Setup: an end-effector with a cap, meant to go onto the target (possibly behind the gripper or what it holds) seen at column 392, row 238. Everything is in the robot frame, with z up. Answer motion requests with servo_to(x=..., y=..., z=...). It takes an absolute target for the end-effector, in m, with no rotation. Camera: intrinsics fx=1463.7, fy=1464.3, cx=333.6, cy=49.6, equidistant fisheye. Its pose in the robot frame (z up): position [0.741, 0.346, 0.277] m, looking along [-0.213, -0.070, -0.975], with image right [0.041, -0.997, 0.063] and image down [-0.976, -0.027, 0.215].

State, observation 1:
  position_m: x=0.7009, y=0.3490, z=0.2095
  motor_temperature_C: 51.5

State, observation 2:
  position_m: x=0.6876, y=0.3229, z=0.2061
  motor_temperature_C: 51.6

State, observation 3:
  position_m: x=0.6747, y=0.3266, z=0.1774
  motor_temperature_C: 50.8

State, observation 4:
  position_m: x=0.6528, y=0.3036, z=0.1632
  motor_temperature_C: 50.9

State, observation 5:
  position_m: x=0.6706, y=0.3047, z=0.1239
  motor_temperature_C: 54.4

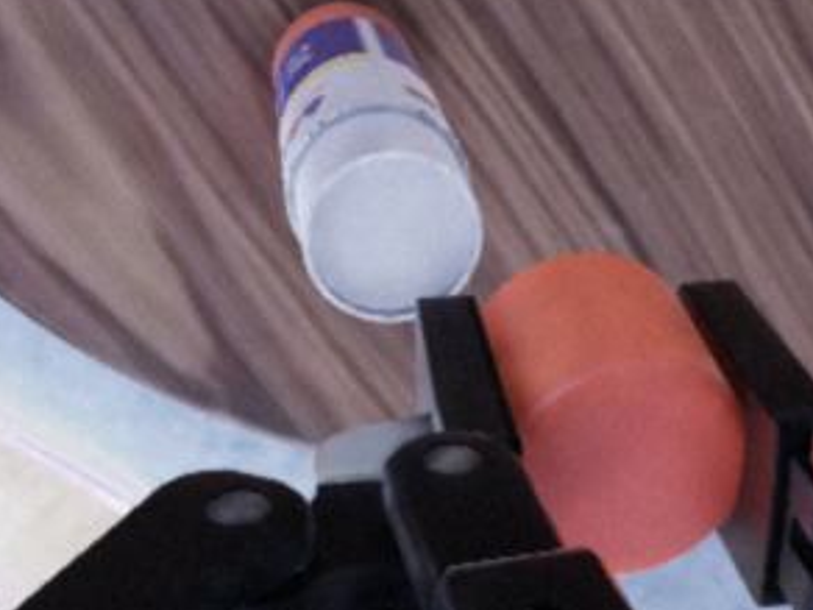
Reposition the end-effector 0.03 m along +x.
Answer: servo_to(x=0.7006, y=0.3047, z=0.1239)
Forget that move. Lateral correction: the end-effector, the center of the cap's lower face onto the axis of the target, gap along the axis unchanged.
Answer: servo_to(x=0.6748, y=0.3235, z=0.1239)
